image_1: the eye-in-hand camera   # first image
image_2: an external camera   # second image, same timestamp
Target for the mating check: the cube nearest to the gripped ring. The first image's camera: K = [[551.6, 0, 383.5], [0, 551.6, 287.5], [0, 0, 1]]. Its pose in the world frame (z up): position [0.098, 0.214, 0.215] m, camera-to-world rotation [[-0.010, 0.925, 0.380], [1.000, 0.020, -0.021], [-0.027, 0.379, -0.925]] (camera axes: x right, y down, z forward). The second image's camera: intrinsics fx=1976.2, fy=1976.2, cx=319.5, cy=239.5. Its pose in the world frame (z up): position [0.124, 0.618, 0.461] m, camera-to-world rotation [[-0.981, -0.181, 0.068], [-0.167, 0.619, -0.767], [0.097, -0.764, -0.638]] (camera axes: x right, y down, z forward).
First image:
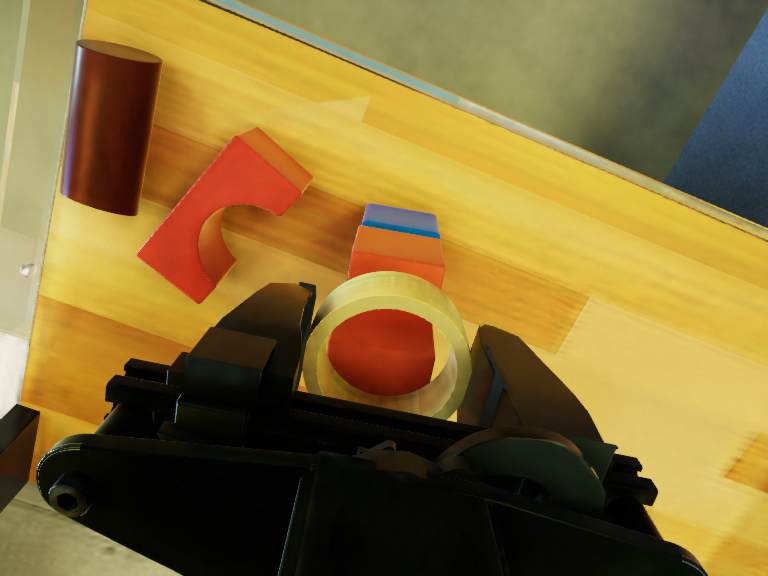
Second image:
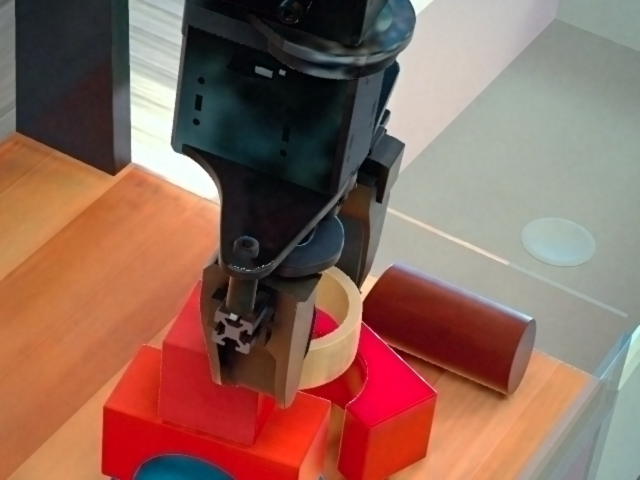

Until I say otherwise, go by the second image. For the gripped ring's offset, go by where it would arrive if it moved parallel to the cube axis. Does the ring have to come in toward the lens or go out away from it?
out
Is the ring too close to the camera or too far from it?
Too close
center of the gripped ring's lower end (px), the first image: (387, 342)
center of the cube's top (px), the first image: (374, 395)
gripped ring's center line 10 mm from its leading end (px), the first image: (387, 361)
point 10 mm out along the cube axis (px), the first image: (373, 416)
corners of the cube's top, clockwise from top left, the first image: (328, 340), (437, 357), (417, 445), (316, 430)
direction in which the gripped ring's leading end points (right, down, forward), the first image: [0.03, -0.39, 0.92]
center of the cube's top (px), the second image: (228, 322)
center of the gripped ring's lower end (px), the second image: (284, 339)
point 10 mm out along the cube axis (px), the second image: (230, 295)
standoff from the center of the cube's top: 1 mm
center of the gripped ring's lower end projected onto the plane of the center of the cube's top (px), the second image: (284, 341)
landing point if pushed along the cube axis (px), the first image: (387, 341)
